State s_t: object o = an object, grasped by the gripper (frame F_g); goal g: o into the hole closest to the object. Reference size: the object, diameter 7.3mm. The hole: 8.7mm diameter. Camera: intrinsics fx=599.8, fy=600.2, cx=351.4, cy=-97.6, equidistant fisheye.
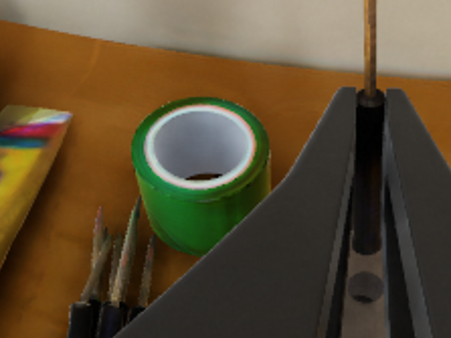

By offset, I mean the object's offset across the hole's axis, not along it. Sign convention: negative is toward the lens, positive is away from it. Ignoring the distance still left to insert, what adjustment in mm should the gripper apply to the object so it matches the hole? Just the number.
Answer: -5
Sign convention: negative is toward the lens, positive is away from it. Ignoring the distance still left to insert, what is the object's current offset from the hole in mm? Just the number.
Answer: 5
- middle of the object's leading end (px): (366, 244)
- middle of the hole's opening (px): (365, 287)
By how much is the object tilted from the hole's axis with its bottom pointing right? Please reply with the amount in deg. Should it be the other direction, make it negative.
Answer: 6
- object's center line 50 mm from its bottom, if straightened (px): (395, 95)
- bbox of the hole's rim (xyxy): [347, 271, 384, 303]
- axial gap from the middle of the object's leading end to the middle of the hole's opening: 12 mm
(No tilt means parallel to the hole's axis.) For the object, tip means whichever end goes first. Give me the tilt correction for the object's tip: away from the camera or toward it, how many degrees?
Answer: Away from the camera, 4°
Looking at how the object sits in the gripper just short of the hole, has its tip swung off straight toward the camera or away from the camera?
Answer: Its tip has swung 4° toward the camera.
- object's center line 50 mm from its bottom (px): (369, 79)
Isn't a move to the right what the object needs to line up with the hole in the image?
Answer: Yes
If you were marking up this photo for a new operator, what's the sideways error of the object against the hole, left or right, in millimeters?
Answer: Left, 2 mm
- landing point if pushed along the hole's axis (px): (361, 267)
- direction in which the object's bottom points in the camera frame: [0.00, 0.93, 0.37]
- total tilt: 7°
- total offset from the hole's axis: 6 mm
